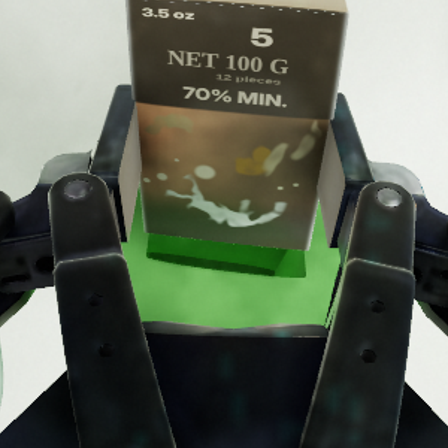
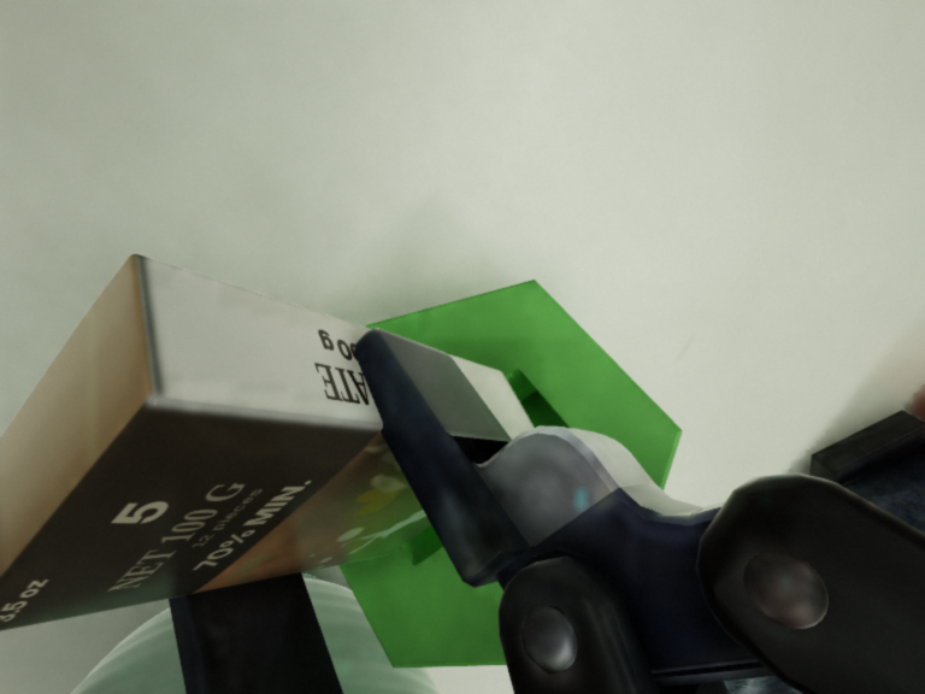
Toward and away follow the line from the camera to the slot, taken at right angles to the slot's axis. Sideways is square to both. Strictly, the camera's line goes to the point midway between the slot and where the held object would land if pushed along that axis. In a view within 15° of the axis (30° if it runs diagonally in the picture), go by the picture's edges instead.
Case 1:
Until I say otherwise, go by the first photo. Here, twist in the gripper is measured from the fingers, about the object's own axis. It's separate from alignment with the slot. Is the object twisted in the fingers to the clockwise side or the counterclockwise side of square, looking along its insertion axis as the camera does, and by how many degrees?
the clockwise side, 7 degrees
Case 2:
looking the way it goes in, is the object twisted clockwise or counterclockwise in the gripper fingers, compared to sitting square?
clockwise
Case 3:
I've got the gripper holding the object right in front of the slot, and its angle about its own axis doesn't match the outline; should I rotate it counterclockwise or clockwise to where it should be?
Rotate it 8° counterclockwise.
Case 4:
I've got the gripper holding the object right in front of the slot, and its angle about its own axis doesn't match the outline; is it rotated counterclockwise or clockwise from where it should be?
It's rotated 8° clockwise from where it should be.
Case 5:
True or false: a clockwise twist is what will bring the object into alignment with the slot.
False
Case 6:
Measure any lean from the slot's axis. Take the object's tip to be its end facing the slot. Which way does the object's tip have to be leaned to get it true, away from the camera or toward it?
Away
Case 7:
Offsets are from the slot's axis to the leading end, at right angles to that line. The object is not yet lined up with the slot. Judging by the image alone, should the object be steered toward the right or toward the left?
Toward the right
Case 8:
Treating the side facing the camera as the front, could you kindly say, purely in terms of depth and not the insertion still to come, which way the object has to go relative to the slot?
Toward the front
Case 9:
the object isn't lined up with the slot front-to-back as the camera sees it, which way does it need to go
forward, toward the camera
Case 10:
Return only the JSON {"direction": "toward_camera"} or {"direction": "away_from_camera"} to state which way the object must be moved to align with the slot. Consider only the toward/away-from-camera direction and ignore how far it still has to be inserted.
{"direction": "toward_camera"}
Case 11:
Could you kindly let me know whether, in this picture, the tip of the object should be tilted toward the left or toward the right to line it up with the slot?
The tip should be tilted toward the left.
